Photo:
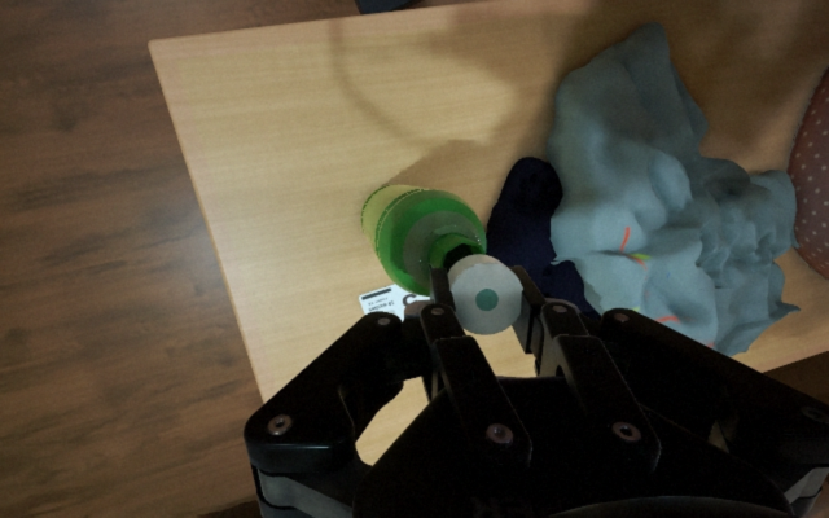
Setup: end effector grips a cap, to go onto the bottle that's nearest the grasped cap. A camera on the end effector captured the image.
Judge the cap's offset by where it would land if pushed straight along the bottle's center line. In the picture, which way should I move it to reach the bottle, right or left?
left
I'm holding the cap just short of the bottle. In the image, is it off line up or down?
down
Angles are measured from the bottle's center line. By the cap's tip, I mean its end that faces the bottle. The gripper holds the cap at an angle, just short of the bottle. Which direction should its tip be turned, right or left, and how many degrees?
Left, 11 degrees
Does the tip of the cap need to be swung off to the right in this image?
No.
